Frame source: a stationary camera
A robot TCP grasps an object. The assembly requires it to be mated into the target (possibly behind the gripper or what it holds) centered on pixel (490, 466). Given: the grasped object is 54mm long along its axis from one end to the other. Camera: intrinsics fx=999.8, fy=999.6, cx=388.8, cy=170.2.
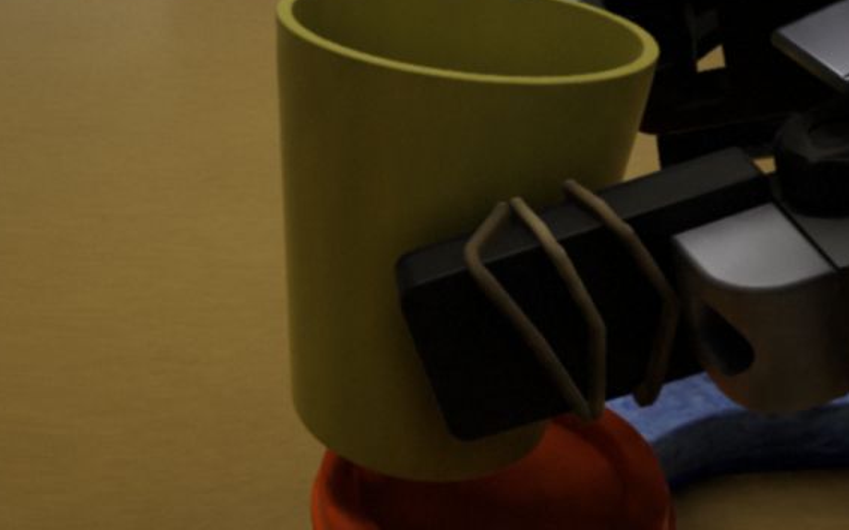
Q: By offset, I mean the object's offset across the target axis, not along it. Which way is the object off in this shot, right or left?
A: It's off to the left.

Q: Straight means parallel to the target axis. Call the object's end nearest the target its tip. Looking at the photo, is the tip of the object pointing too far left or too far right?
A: It's pointing too far left.

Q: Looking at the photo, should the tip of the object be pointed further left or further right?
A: It should be pointed further right.
